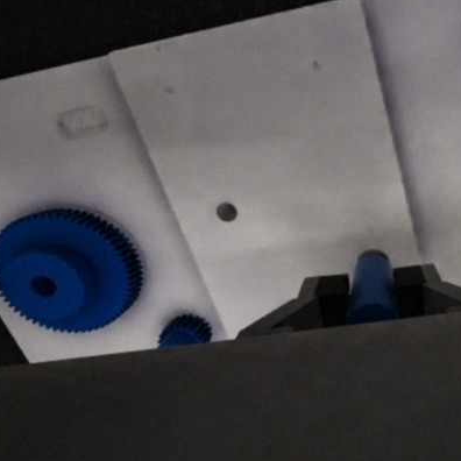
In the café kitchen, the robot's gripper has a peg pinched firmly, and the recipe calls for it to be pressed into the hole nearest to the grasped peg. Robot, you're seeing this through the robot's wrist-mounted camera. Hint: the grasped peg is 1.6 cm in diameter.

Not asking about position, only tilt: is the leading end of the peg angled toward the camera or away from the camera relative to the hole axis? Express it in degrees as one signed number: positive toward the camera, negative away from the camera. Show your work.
If it were straight, the peg would be seen about 25° from end-on
It's seen about 19° from end-on
Its rear end leans 25 - 19 = 6° toward the camera, so its leading end points away from the camera
So: -6
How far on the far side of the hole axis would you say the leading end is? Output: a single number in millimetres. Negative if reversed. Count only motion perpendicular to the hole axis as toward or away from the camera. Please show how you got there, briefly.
Leading end at x=373, y=273, hole at x=372, y=265
Gap along the axis ≈ 29.9 mm
Pushed straight in, it lands at x=372, y=246
Its miss has a component of 18.6 px toward the camera
Scale that way ≈ 1.87 px/mm
Offset = 18.6 / 1.87 = 9.9 mm
So: -9.9
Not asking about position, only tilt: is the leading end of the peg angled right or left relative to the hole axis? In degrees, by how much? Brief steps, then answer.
Leading end at x=373, y=273
30 mm back along its center line: x=373, y=303
If it were straight, that would be at x=374, y=312
The difference has a component of 0.9 px left
At about 3.01 px/mm, that's 0.9 / 3.01 = 0.3 mm
Its rear end leans asin(0.3 / 30) = 1° that way, so its leading end points right
So: right, 1°
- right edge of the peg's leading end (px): x=392, y=272
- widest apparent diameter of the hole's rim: 34 px
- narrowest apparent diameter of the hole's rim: 31 px
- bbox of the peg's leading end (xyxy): [354, 254, 392, 291]
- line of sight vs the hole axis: 24°
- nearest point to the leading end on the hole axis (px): x=373, y=294
